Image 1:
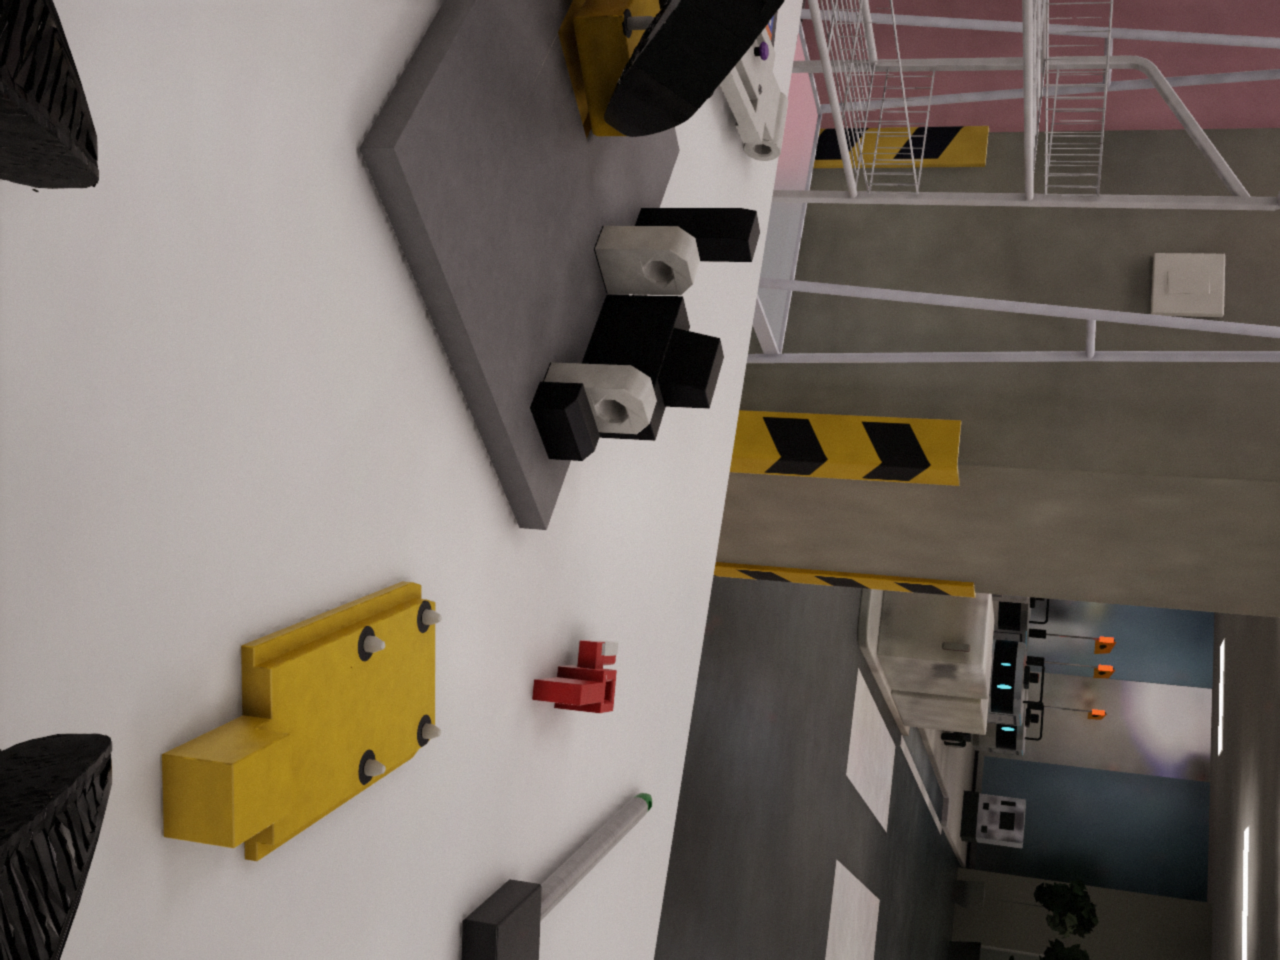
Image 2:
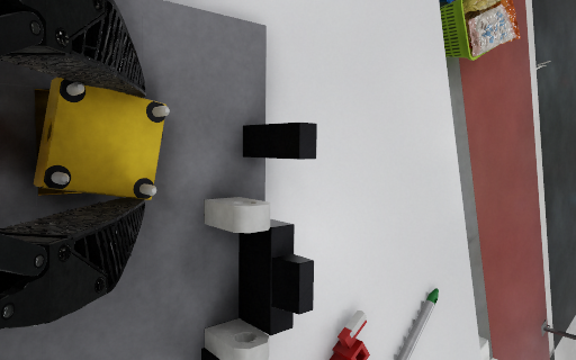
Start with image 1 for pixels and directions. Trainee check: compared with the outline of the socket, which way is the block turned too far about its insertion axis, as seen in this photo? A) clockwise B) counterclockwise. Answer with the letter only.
A

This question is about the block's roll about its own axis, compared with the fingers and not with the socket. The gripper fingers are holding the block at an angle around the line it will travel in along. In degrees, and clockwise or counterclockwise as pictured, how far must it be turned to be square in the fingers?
9 degrees, counterclockwise
